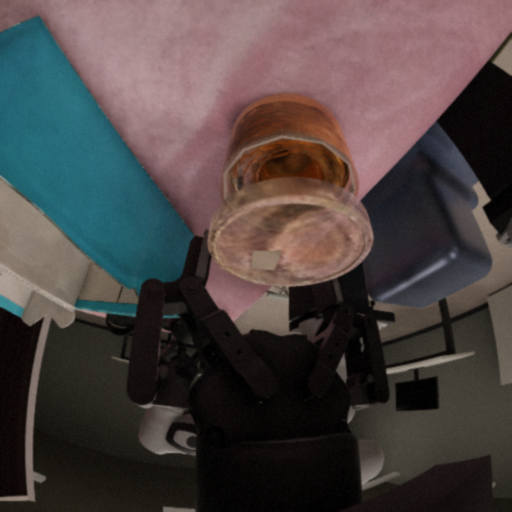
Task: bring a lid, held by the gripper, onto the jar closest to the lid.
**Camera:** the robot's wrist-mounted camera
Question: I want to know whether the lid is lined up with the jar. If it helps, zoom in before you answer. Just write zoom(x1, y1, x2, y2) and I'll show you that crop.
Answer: zoom(150, 60, 410, 320)
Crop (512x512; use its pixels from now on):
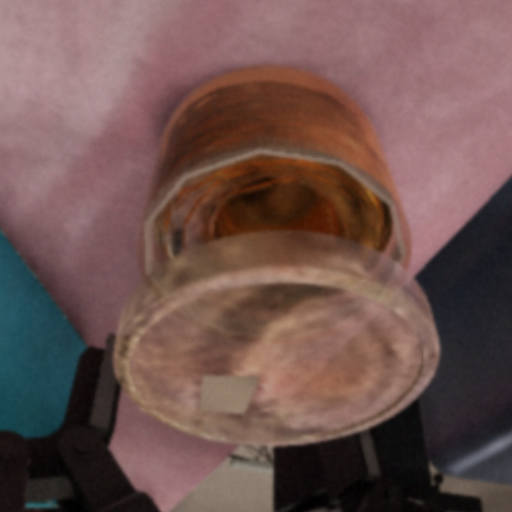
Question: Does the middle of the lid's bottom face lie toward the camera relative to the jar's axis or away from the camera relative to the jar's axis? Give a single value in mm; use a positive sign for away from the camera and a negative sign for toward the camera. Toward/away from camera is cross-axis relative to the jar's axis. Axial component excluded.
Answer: 6.8
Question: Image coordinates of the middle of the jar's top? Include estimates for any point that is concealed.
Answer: (274, 261)
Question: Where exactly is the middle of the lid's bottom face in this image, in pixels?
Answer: (276, 348)
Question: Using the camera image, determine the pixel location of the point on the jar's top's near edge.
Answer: (268, 150)
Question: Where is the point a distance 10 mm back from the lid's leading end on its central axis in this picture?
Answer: (277, 379)
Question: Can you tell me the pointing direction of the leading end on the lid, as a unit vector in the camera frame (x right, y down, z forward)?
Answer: [0.04, -0.86, 0.50]
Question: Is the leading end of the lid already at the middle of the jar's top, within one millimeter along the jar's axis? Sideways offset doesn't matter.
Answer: no
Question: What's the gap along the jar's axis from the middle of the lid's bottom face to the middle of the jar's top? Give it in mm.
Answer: 27.4 mm
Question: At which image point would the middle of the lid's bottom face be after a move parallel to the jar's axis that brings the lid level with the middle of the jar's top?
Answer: (274, 277)
